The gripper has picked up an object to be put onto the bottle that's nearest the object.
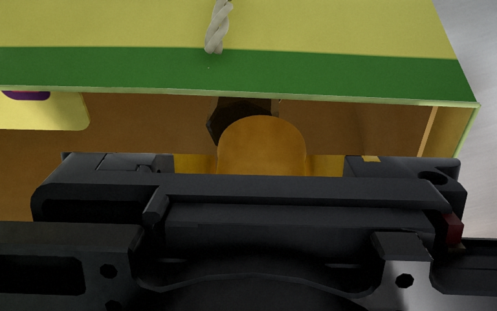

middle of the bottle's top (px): (242, 129)
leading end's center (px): (261, 149)
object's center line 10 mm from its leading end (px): (261, 167)
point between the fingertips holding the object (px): (261, 174)
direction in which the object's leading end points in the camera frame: [0.04, -0.69, 0.73]
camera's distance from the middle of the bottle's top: 16.3 cm
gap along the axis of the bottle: 0.61 cm
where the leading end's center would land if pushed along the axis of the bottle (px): (262, 138)

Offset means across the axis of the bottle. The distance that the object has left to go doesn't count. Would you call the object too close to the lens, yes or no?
No

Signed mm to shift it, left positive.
8.3 mm
